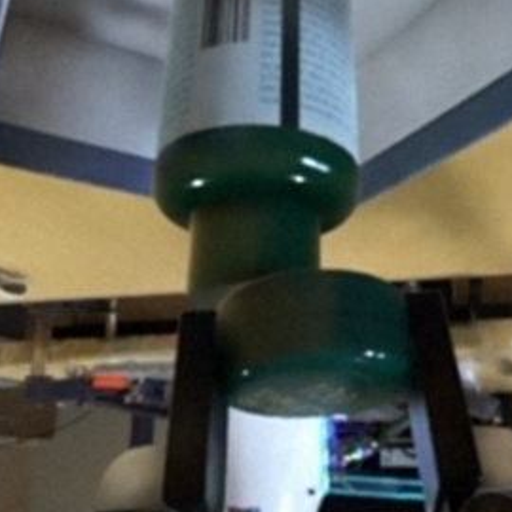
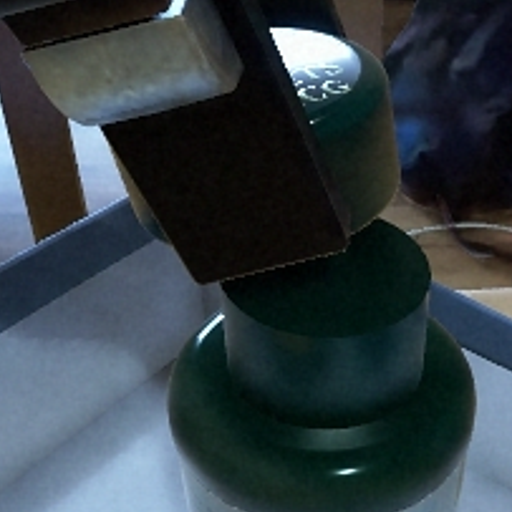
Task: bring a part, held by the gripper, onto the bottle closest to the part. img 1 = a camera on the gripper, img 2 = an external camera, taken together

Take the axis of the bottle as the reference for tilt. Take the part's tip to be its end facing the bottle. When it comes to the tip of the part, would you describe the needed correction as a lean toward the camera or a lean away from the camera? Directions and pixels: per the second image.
Away
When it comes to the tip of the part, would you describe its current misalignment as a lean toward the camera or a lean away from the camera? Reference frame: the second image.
Toward
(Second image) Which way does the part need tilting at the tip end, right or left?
Left
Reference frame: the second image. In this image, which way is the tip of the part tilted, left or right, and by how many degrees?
Right, 10 degrees
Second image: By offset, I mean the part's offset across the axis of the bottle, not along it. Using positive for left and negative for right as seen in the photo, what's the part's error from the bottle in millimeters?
+8 mm
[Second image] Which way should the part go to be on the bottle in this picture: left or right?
right
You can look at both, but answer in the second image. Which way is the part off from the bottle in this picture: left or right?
left
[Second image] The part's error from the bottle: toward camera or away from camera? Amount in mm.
Away from camera, 14 mm.
